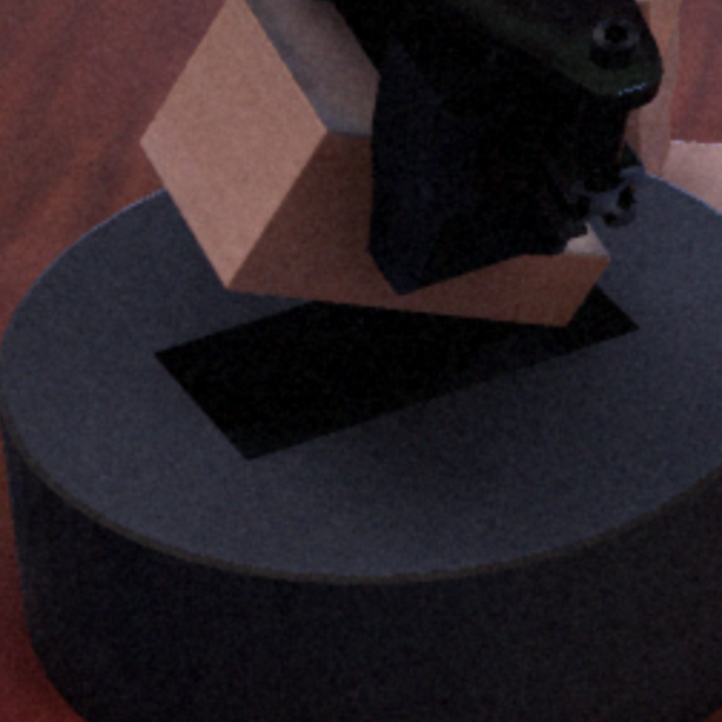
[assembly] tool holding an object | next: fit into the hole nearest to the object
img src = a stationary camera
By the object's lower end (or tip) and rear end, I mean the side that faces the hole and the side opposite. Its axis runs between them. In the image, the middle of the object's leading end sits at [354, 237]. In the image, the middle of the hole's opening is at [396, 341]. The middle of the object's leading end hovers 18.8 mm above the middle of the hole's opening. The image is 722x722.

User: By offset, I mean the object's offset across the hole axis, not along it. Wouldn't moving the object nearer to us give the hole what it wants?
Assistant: No
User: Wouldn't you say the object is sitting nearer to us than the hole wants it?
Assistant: Yes
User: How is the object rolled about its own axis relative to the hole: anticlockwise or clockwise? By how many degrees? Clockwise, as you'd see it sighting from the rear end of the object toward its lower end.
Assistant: 2 deg anticlockwise
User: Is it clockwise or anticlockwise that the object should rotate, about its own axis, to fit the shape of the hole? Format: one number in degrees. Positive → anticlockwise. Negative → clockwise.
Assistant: -2
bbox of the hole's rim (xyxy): [152, 228, 641, 461]
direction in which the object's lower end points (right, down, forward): [-0.50, 0.72, 0.48]
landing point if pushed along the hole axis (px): [363, 352]
